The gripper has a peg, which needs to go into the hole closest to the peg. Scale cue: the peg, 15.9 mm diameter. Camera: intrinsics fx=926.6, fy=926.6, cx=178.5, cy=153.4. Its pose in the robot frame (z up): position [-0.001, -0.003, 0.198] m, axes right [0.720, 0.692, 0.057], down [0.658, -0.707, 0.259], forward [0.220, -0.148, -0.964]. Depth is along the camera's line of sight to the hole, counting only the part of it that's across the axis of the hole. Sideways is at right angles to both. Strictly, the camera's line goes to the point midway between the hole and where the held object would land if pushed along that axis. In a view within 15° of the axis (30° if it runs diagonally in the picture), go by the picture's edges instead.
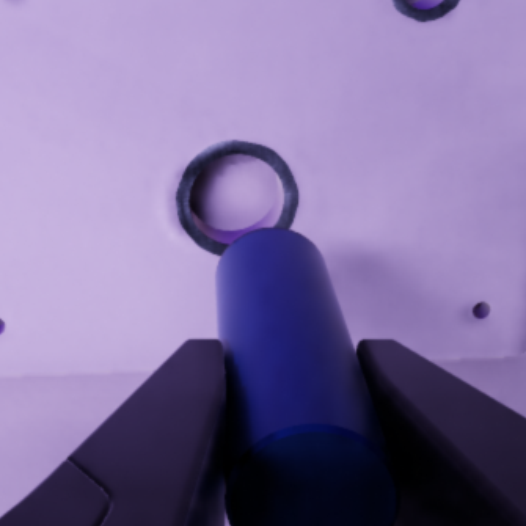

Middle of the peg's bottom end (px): (271, 278)
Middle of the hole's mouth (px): (236, 200)
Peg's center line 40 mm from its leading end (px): (301, 442)
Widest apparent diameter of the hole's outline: 96 px
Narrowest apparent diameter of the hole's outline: 91 px
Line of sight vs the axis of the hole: 19 deg
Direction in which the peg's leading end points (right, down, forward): [0.02, -0.28, 0.96]

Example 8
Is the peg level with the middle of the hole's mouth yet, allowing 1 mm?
No
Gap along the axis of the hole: 35 mm
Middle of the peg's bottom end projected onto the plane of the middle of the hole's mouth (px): (240, 201)
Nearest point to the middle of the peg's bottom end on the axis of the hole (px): (266, 277)

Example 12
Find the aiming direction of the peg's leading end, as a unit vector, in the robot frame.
[0.04, 0.07, -1.00]

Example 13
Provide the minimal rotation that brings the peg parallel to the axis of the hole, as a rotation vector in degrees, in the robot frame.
[-4, 2, 0]

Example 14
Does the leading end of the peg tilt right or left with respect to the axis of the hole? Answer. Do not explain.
Right
